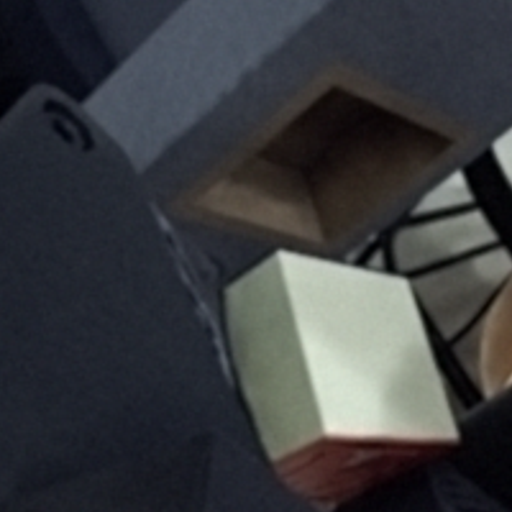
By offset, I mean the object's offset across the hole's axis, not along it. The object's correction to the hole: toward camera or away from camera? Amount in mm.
Toward camera, 5.2 mm.
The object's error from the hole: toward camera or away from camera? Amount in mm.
Away from camera, 5.2 mm.
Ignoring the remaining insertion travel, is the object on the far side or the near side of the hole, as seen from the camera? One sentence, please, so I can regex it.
It is on the far side.
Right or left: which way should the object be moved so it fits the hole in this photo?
right
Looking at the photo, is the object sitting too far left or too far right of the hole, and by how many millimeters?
Too far left, 14.0 mm
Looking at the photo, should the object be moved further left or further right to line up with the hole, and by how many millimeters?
Further right, 14.0 mm
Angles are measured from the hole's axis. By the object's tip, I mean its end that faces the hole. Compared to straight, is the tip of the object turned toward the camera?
Yes
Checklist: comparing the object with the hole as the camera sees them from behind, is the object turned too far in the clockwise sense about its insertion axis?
No
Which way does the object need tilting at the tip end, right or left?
Left
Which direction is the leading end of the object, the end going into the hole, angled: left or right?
right
